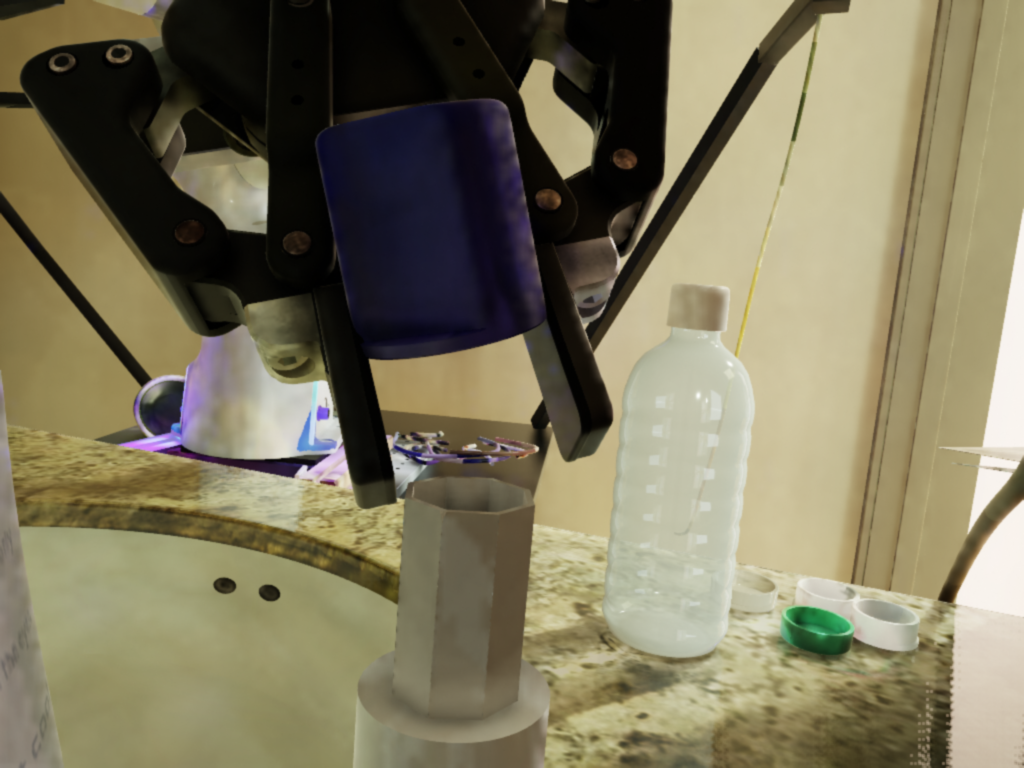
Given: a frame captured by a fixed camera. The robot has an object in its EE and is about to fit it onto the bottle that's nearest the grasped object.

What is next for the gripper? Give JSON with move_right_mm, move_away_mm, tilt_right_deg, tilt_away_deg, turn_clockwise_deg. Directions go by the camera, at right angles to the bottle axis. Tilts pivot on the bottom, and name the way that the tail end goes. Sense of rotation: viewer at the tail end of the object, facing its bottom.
{"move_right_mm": 5.1, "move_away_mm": -11.4, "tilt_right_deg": 15, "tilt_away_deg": 6, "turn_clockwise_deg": 0}
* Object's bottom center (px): [453, 333]
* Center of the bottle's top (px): [470, 493]
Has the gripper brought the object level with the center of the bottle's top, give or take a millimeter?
No
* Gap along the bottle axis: 27 mm
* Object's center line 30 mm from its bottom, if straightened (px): [465, 166]
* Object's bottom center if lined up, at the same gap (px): [481, 342]
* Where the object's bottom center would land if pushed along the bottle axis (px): [443, 474]
